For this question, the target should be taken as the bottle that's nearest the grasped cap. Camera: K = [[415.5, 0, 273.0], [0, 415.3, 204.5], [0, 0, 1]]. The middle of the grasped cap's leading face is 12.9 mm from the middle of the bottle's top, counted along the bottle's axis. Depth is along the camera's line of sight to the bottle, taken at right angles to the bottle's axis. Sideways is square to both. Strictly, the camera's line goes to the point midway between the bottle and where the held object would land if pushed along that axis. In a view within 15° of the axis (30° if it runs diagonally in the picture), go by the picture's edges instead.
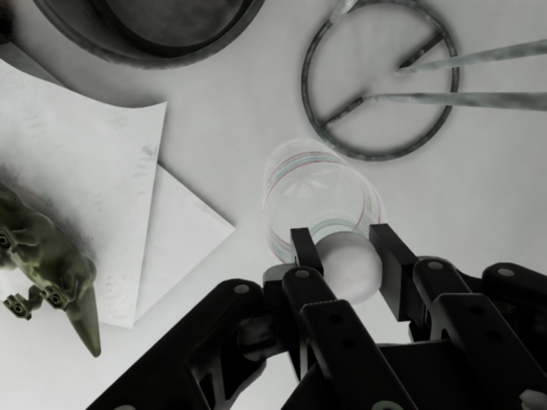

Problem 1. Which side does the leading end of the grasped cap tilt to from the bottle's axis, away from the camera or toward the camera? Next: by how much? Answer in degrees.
5 deg toward
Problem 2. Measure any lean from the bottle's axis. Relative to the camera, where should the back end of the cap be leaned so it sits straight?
Toward the camera
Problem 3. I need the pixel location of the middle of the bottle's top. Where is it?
[335, 251]
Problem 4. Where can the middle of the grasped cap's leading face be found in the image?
[342, 263]
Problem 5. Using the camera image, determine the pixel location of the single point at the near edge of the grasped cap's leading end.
[328, 234]
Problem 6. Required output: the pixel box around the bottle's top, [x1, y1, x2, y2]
[302, 219, 368, 282]
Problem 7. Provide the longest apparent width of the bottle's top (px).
68
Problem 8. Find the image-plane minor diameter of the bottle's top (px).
61
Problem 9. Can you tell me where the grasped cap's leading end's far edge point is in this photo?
[354, 290]
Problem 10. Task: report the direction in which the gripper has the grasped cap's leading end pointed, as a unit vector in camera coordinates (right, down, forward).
[-0.06, -0.34, 0.94]
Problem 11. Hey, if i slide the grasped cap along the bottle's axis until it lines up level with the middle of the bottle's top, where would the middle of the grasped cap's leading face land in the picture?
[336, 251]
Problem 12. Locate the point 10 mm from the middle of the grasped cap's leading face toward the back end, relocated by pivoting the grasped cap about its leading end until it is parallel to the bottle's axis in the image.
[347, 274]
